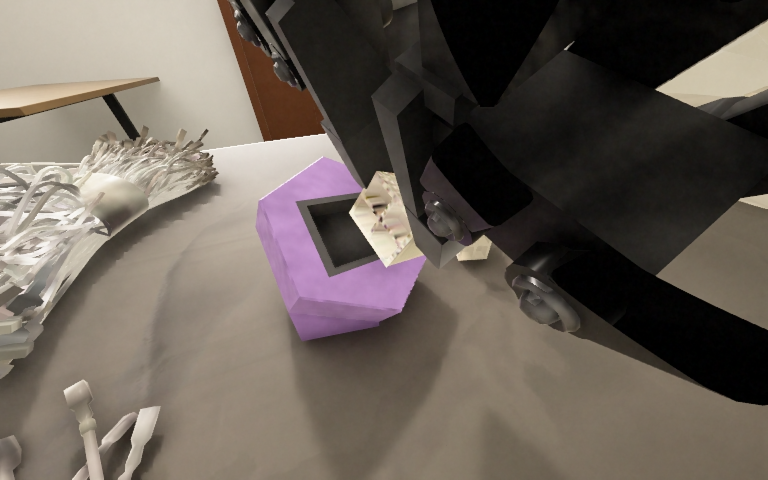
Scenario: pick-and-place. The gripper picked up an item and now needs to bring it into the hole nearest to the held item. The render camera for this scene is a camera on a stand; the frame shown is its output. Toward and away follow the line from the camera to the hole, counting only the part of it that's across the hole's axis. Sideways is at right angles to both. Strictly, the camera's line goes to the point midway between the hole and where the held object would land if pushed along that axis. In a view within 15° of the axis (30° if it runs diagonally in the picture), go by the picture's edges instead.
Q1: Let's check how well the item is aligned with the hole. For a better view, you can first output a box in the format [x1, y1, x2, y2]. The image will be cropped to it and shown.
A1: [240, 150, 470, 380]
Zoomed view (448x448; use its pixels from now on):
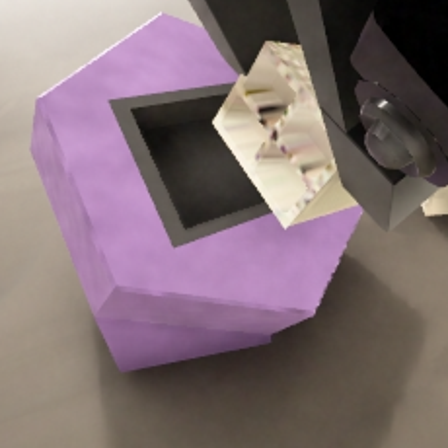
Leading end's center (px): (308, 162)
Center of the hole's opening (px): (231, 148)
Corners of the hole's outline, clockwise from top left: (129, 108), (267, 87), (319, 183), (184, 229)
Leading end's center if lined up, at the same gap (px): (274, 92)
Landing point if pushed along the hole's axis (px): (257, 210)
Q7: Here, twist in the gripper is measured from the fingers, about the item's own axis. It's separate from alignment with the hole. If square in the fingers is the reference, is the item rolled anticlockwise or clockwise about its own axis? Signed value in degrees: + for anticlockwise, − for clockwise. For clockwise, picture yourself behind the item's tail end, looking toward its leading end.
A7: -1
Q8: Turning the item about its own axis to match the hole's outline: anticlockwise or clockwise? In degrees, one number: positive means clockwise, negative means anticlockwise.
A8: 0
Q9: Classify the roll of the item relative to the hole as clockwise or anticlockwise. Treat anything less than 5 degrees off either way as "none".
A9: none
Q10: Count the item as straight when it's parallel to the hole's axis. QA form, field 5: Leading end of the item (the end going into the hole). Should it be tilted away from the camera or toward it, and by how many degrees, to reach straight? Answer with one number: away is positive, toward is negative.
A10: 15°
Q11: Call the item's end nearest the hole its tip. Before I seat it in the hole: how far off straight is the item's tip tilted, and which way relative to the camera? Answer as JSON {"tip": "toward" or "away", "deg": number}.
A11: {"tip": "toward", "deg": 15}
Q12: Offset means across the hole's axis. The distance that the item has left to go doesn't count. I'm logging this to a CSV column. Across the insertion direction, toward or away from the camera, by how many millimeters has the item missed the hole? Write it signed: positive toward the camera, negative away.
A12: 6.1
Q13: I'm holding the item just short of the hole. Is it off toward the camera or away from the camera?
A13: It's off toward the camera.
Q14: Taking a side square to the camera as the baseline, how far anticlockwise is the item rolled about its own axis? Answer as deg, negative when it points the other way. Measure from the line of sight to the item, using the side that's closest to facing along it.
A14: -25
